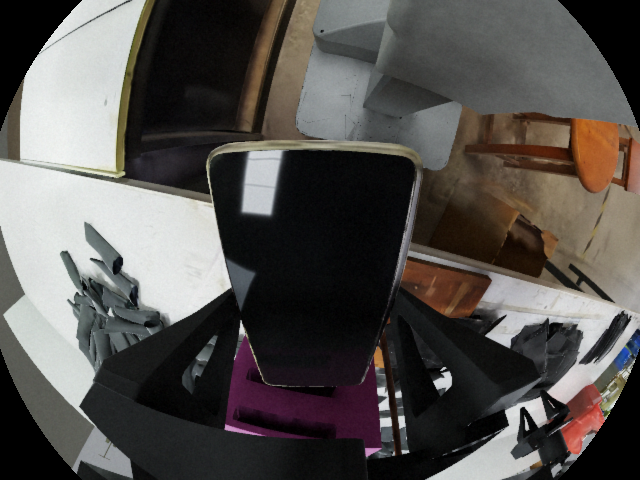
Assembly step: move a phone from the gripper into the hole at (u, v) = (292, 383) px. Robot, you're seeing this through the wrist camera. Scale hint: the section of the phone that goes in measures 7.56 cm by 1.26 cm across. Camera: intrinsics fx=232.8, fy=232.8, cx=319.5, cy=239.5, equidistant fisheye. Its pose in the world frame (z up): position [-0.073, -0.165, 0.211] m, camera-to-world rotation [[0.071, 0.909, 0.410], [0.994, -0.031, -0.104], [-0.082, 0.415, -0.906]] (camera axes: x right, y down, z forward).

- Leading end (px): (313, 381)
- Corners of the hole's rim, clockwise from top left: (249, 366), (338, 384), (337, 398), (245, 379)
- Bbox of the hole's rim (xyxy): [245, 366, 338, 398]
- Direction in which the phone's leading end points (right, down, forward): [-0.02, 0.86, 0.51]
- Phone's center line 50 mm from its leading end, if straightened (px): (329, 343)
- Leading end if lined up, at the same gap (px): (295, 374)

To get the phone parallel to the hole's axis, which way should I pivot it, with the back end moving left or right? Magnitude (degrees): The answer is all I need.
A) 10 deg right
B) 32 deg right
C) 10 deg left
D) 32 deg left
A

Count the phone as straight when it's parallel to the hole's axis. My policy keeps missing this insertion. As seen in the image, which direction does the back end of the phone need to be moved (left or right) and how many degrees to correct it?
Right, 10 degrees

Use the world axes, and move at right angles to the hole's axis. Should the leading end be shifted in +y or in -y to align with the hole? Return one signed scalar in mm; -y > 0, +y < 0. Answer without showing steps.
14.1

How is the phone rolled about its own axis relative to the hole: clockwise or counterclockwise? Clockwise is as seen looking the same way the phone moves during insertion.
Counterclockwise

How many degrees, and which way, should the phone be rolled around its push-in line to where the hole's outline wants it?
6° clockwise.

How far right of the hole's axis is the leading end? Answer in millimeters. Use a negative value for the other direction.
15.0

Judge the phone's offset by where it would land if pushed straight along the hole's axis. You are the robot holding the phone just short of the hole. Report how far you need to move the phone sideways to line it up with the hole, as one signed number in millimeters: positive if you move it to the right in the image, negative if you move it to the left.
-15.0 mm

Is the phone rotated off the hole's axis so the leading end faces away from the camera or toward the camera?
Away

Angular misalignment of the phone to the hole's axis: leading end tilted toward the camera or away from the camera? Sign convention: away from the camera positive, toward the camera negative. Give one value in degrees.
8

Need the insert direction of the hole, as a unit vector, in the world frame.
[0.96, -0.29, 0.00]

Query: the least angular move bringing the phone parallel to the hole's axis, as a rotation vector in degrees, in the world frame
[-2, -6, -11]
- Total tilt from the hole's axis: 12 deg
